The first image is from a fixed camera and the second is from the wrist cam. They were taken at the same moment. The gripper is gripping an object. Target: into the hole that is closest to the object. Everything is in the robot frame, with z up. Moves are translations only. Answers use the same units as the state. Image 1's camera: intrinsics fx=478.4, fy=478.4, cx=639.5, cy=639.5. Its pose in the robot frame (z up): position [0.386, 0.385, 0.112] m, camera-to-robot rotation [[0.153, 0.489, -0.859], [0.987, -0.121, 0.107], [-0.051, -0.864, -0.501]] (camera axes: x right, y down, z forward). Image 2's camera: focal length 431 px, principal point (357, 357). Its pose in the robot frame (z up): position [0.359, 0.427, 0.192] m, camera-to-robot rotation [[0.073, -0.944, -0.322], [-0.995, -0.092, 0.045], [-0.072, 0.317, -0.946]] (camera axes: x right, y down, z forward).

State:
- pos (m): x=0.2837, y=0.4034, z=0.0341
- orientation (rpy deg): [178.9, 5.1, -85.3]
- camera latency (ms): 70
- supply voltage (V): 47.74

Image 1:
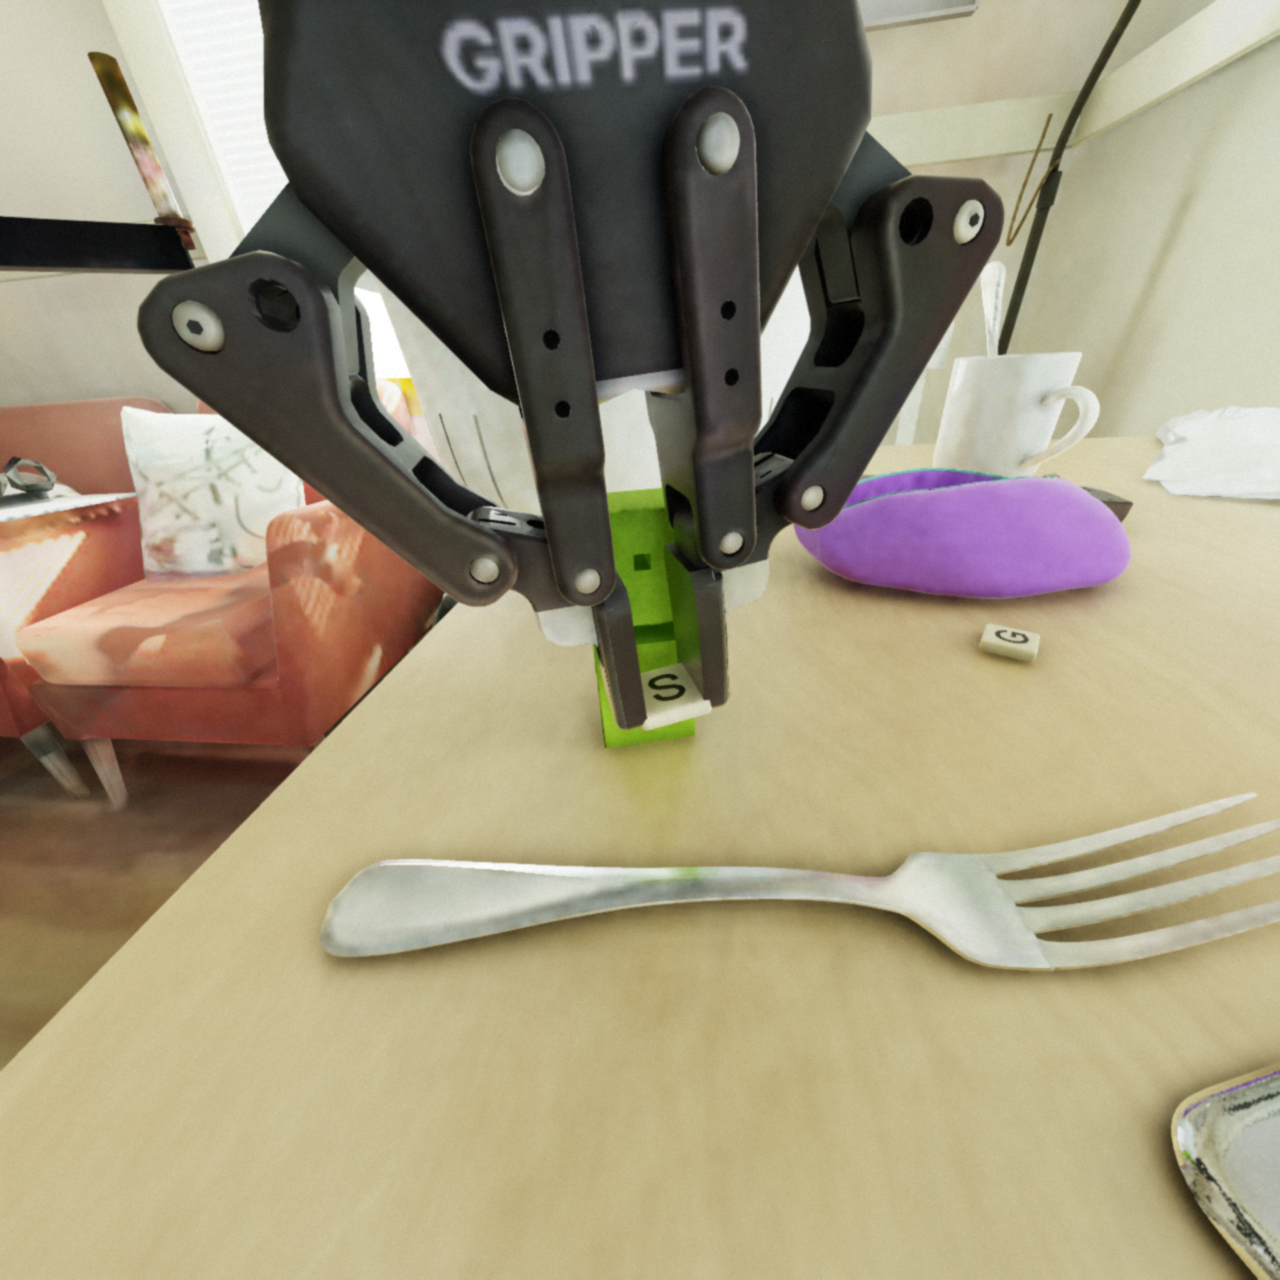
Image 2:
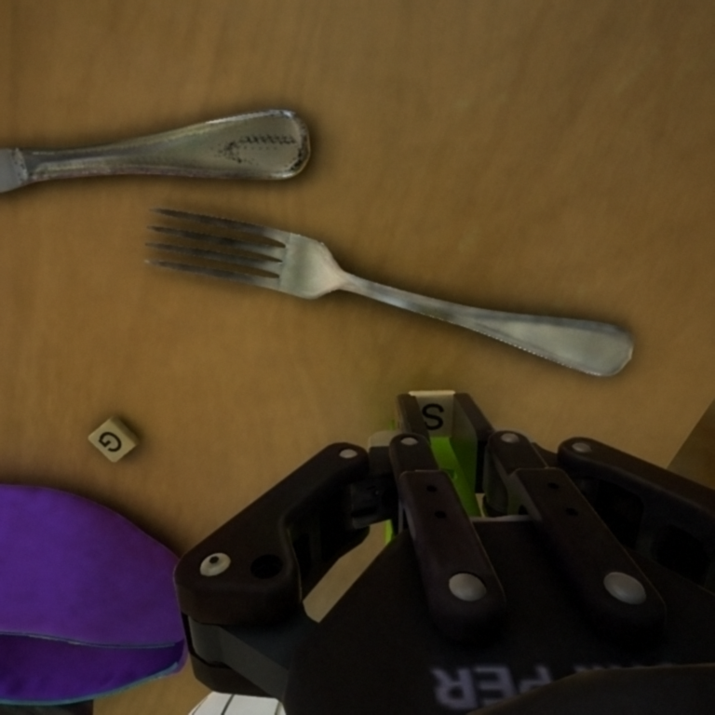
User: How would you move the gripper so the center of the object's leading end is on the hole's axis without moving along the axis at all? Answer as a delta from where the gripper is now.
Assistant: x=0.0000, y=-0.0010, z=0.0063
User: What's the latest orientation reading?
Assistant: [178.9, 5.1, -85.3]
